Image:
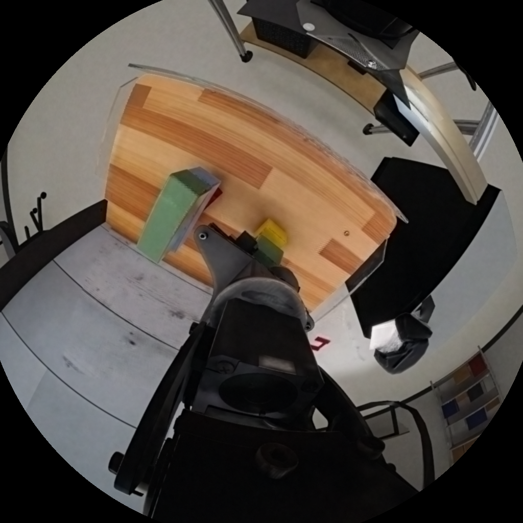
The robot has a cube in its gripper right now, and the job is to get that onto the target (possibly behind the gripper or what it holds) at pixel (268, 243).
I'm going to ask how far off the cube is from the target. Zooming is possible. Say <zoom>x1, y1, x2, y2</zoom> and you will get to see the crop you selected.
<zoom>220, 200, 320, 300</zoom>
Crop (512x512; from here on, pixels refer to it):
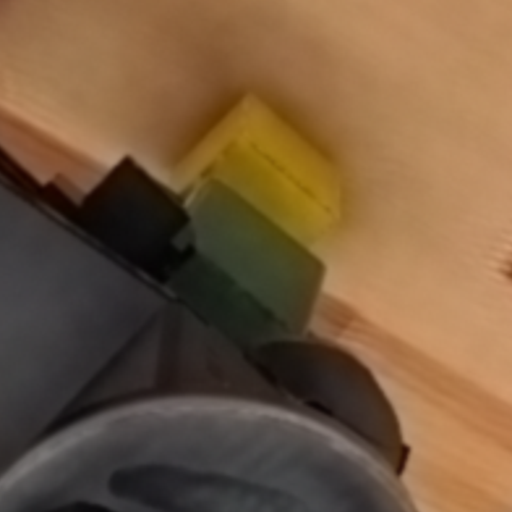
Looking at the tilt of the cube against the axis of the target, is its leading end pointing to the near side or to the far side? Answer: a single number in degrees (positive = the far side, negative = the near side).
2
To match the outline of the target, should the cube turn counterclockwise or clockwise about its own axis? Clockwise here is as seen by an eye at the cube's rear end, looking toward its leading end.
Clockwise
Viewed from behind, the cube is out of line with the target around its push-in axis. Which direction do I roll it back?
Clockwise
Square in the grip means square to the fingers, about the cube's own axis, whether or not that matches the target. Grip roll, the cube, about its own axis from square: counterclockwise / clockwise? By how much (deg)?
5 degrees counterclockwise
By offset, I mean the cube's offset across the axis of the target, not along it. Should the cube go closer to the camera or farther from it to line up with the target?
Farther
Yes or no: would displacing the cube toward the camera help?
No
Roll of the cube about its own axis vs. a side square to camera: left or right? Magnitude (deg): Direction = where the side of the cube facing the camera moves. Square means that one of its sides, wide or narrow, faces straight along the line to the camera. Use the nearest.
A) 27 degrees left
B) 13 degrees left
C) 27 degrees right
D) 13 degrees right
D
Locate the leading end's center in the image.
[225, 269]
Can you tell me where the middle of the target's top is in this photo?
[247, 220]
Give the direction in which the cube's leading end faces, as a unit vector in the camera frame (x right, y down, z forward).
[0.24, -0.49, 0.84]
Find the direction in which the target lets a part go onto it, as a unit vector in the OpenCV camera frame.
[0.10, -0.54, 0.84]
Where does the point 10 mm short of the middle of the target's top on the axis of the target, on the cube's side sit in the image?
[244, 242]
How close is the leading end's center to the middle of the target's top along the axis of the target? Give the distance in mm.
29.4 mm
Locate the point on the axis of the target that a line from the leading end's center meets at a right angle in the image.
[237, 290]
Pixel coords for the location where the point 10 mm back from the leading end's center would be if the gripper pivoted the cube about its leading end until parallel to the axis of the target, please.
[221, 296]
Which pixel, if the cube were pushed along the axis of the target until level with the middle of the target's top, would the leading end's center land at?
[237, 201]
